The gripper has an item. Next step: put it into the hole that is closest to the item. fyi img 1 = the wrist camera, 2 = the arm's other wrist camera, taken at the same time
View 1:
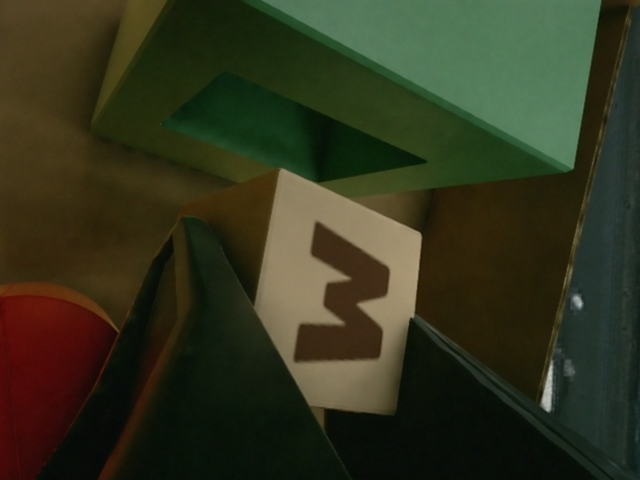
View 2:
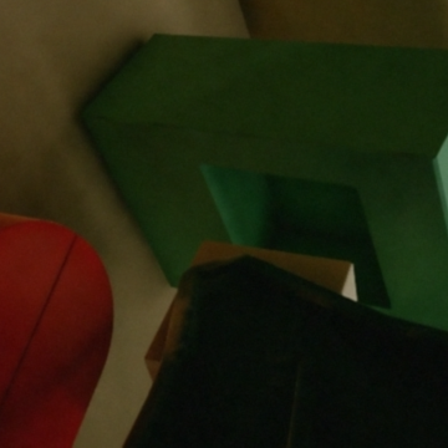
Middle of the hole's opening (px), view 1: (284, 142)
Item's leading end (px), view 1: (298, 218)
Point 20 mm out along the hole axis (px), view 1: (257, 253)
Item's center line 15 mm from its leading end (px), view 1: (283, 303)
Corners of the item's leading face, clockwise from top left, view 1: (179, 204), (280, 164), (424, 232), (308, 251)
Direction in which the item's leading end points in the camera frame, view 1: [0.15, -0.95, 0.27]
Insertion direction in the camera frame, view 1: [0.22, -0.97, 0.12]
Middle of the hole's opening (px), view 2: (296, 237)
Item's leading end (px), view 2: (285, 299)
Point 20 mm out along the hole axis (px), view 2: (251, 309)
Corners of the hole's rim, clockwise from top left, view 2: (198, 163), (356, 186), (392, 310), (247, 278)
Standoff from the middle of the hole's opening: 12.5 mm
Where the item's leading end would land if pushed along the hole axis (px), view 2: (312, 255)
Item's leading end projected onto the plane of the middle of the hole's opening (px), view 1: (314, 149)
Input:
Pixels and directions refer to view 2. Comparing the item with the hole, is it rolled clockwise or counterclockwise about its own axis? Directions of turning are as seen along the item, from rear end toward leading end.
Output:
Clockwise
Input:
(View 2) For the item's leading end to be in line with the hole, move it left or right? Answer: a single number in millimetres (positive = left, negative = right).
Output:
4.7
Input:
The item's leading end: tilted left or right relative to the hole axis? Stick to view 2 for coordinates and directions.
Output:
Left
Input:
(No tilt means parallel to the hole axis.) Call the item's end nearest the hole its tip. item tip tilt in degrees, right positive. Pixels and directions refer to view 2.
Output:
-7
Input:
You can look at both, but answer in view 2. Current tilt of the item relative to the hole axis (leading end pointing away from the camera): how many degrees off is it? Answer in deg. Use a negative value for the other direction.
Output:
6
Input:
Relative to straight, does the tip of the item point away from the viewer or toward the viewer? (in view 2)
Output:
away
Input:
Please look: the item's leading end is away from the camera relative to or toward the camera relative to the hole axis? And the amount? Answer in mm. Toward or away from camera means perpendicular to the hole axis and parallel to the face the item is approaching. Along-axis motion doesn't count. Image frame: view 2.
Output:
Away, 2.5 mm
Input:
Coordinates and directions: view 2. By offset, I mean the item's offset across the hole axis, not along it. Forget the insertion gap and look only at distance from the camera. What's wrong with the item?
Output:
Too far from the camera.
